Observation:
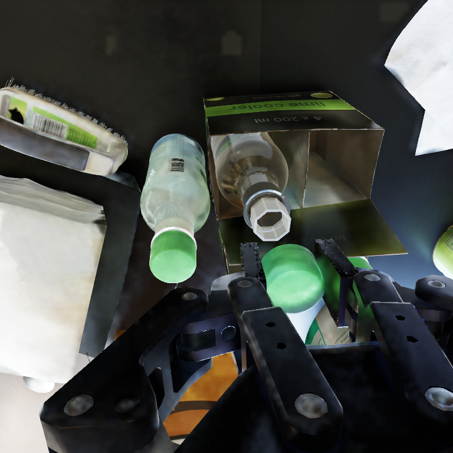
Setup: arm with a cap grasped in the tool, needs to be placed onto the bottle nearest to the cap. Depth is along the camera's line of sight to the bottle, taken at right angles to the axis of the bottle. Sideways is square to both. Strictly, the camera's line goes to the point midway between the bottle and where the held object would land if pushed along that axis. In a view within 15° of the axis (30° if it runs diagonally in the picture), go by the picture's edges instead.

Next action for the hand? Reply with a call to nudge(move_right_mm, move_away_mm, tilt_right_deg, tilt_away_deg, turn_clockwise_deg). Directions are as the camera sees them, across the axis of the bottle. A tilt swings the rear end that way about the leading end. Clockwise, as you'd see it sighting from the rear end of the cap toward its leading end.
nudge(0.6, -0.3, 3, 4, 0)
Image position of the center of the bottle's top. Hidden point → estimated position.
(272, 225)
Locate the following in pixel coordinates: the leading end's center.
(287, 268)
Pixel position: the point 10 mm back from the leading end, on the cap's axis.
(291, 282)
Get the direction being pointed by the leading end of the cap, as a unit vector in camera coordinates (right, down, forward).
[-0.03, -0.47, 0.88]
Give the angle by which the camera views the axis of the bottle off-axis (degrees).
33
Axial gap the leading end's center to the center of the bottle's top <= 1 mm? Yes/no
No
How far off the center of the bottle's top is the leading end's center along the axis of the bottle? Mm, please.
36.5 mm
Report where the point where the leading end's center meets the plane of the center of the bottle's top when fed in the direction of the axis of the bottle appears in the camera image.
(271, 226)
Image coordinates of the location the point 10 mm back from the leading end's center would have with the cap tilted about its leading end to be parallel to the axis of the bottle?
(293, 282)
